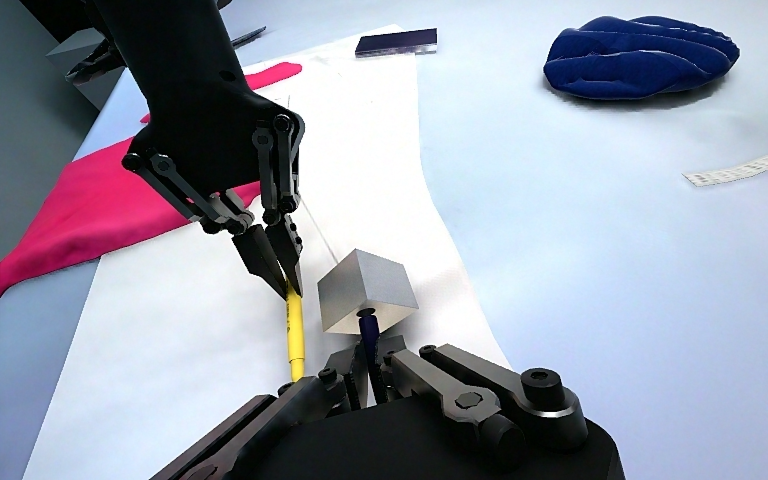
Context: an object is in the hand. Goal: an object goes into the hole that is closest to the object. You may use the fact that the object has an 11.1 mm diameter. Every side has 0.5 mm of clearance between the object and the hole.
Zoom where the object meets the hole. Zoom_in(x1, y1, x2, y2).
zoom_in(300, 290, 420, 410)
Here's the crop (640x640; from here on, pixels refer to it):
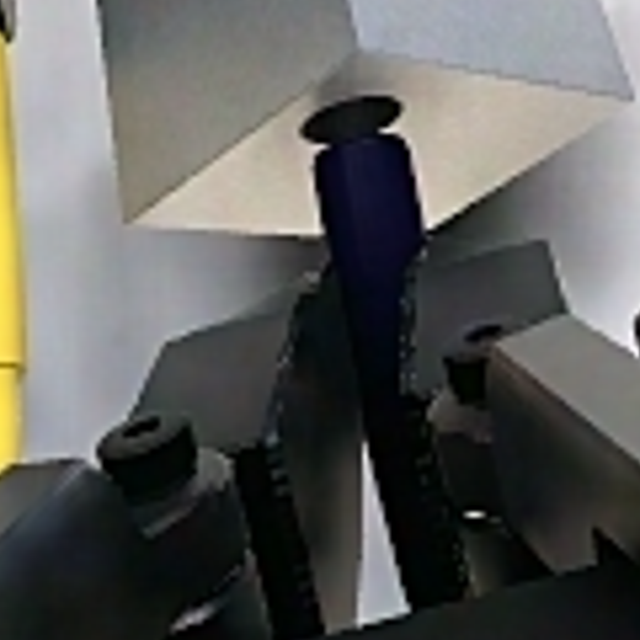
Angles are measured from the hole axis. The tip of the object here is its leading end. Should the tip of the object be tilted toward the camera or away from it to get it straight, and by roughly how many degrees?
Away from the camera, 8°
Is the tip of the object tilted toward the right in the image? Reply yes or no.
yes
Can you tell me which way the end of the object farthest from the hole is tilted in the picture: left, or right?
Left
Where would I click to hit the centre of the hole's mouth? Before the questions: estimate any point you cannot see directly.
[351, 120]
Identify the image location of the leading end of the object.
[358, 148]
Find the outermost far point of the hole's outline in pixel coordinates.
[356, 140]
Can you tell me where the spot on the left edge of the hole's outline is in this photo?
[299, 134]
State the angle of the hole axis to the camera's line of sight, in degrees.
67°
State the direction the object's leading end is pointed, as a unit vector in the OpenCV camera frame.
[-0.21, -0.85, 0.49]
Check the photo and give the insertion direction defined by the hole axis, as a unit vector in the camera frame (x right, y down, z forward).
[-0.25, -0.76, 0.59]
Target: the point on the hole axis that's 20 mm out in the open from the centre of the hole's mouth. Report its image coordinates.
[391, 296]
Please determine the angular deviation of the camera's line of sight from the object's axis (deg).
76°
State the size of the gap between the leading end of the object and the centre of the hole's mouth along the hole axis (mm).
4 mm
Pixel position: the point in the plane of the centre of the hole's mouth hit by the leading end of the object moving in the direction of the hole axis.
[351, 115]
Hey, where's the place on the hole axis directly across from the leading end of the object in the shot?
[359, 153]
